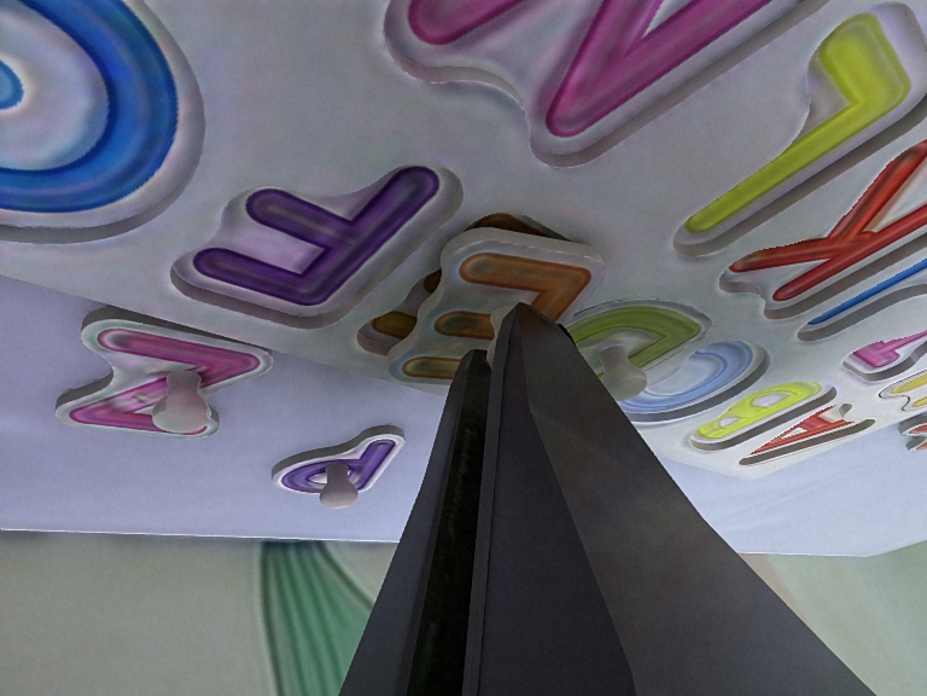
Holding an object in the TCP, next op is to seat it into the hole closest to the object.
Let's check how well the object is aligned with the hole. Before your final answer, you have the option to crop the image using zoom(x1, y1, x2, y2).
zoom(300, 50, 740, 490)
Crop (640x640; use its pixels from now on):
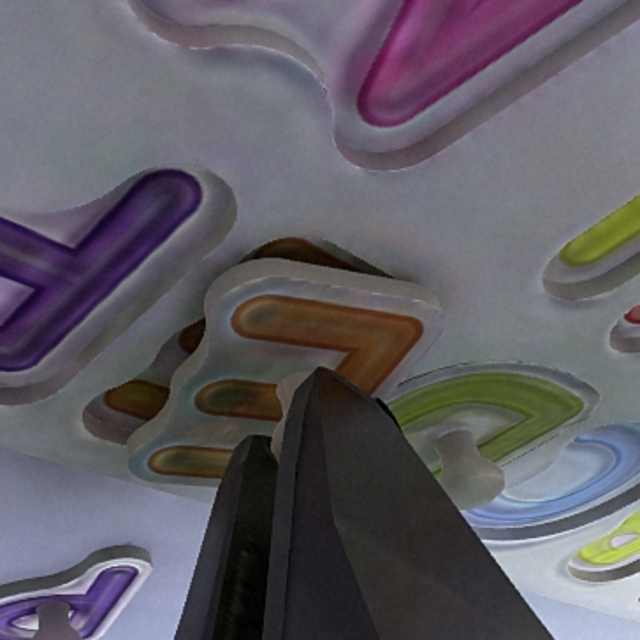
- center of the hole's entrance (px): (254, 371)
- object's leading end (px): (270, 383)
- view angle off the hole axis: 55.0 degrees
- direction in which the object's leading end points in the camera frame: [-0.17, -0.83, 0.53]
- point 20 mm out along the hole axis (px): (285, 501)
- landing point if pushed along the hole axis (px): (267, 370)

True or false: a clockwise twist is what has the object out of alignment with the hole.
False

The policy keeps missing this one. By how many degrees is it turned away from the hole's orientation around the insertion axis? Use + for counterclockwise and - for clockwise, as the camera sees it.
17.9°

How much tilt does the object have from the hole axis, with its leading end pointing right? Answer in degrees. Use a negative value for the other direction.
0.5

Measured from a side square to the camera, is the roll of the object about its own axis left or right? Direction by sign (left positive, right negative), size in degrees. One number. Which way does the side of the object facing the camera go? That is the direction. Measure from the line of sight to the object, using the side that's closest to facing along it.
-32.4

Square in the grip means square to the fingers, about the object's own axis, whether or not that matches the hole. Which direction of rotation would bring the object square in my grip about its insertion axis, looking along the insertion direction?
Clockwise

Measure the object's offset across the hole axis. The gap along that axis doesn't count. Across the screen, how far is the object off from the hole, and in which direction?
2 mm to the right

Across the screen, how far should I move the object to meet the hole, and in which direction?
2 mm to the left
